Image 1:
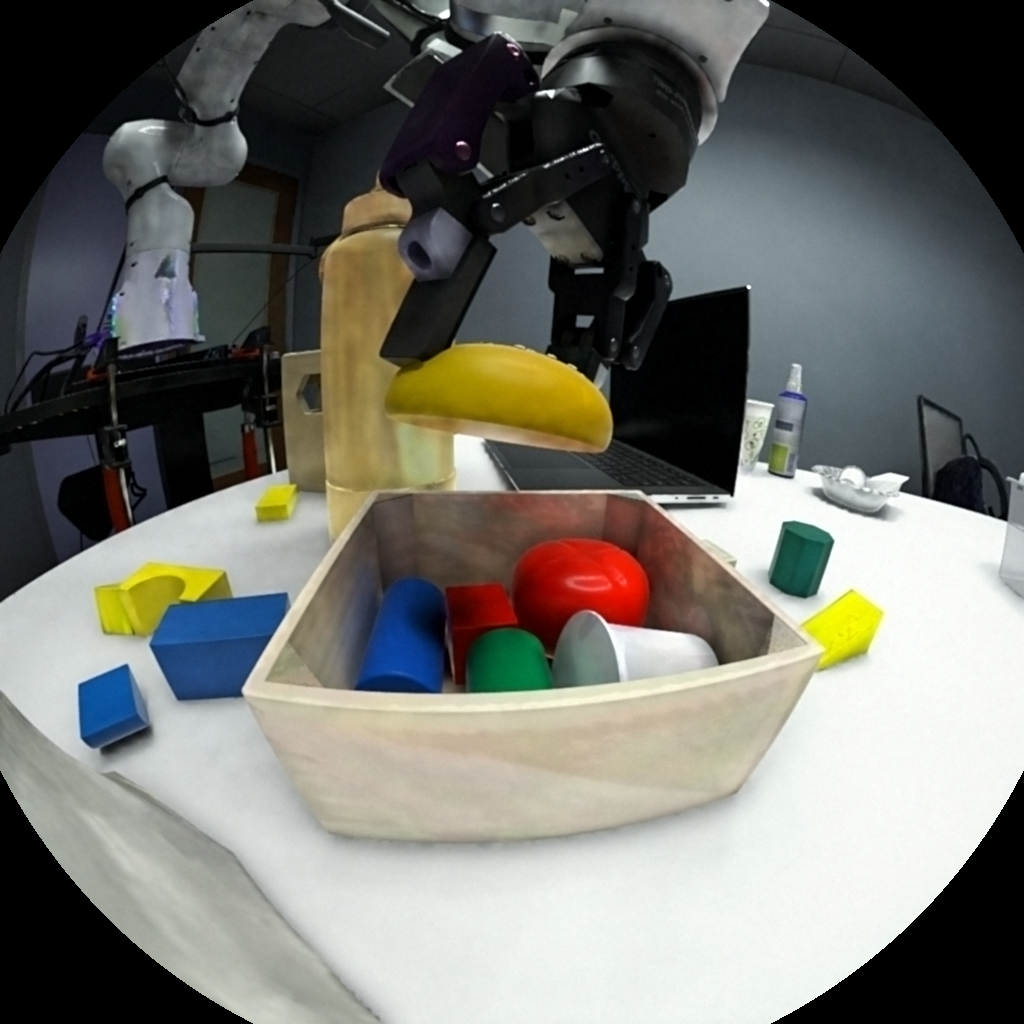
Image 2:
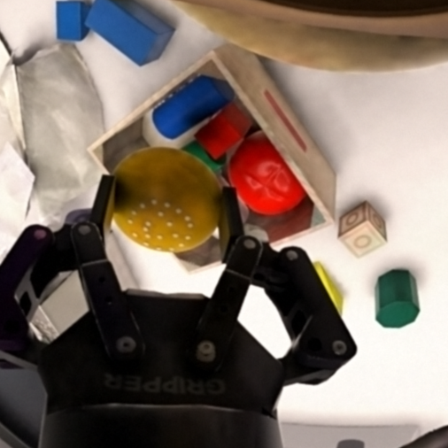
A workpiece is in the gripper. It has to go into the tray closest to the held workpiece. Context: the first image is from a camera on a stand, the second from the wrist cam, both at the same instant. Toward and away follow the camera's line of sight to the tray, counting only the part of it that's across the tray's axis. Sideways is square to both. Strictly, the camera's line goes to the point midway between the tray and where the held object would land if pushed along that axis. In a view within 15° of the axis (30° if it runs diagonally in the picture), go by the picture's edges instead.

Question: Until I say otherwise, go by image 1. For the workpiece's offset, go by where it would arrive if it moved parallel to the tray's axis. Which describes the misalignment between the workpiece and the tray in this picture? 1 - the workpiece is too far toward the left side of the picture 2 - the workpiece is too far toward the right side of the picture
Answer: 1
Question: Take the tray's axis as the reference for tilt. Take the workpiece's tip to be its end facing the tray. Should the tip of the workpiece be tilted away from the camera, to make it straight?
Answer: Yes
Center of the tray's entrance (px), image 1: [533, 549]
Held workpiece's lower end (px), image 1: [495, 434]
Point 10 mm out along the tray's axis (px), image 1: [534, 520]
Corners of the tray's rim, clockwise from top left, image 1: [379, 492], [636, 493], [809, 644], [263, 681]
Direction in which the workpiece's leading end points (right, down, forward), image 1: [-0.16, 0.98, 0.12]
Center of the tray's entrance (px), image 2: [198, 185]
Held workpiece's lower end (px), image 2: [166, 197]
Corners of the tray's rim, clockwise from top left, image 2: [92, 150], [212, 57], [326, 221], [188, 272]
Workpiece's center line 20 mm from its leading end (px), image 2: [158, 217]
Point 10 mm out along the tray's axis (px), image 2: [193, 193]
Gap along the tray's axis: 35.7 mm
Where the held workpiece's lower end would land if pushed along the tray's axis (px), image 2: [190, 168]
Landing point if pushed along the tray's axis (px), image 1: [492, 546]
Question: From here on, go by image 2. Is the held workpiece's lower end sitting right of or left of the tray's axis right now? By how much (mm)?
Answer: Left, 11.2 mm
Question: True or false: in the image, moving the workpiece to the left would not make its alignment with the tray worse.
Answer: False
